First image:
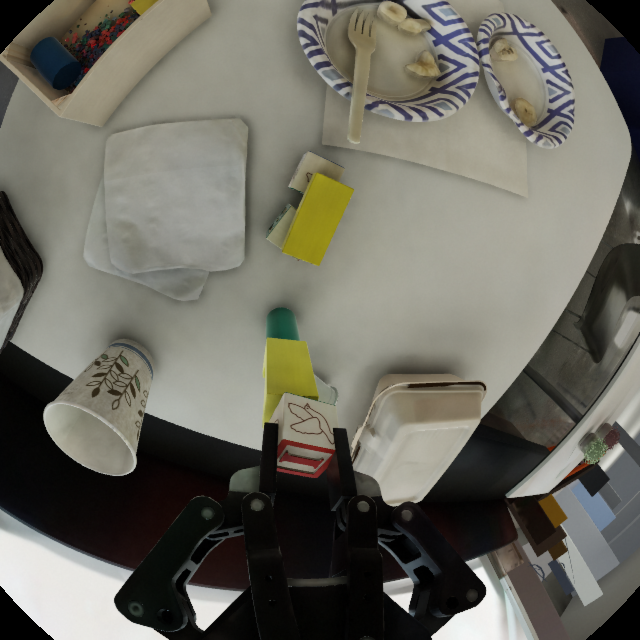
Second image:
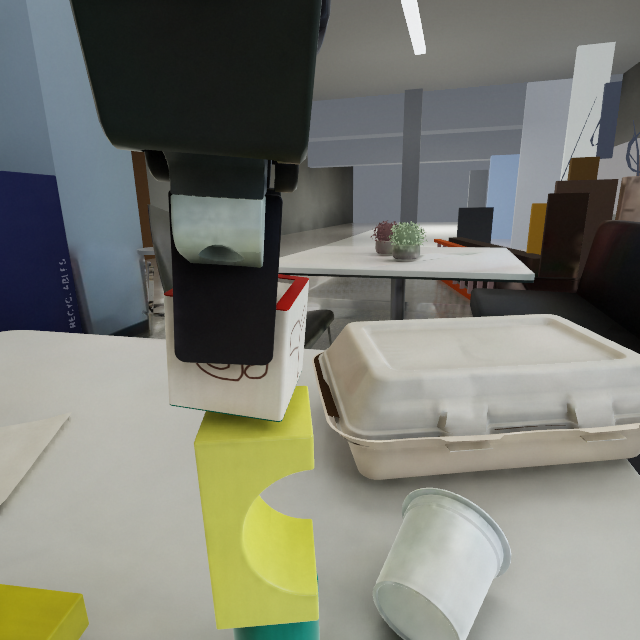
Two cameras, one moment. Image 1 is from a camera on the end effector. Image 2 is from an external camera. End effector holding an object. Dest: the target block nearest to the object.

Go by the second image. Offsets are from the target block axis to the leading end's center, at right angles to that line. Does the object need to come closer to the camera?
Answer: Yes.
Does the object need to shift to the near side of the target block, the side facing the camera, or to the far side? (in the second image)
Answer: near
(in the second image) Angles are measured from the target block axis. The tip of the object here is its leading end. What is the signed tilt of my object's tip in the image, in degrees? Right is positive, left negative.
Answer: -5°
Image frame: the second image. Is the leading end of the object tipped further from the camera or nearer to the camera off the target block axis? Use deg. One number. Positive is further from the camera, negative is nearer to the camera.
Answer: 6
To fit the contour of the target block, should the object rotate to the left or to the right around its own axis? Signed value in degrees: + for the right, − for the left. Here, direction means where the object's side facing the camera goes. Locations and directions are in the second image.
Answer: 12
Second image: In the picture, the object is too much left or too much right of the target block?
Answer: Too much left
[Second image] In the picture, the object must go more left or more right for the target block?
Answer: More right
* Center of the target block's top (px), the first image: (289, 414)
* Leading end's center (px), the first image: (300, 415)
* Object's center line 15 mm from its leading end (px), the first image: (301, 437)
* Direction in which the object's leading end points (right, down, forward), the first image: [-0.05, -0.52, 0.85]
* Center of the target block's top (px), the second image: (257, 409)
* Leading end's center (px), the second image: (242, 385)
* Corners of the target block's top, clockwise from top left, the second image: (212, 389), (308, 384), (314, 434), (191, 441)
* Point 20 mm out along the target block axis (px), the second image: (253, 341)
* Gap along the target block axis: 5.1 mm
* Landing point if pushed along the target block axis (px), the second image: (243, 401)
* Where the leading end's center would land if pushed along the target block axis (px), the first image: (299, 409)
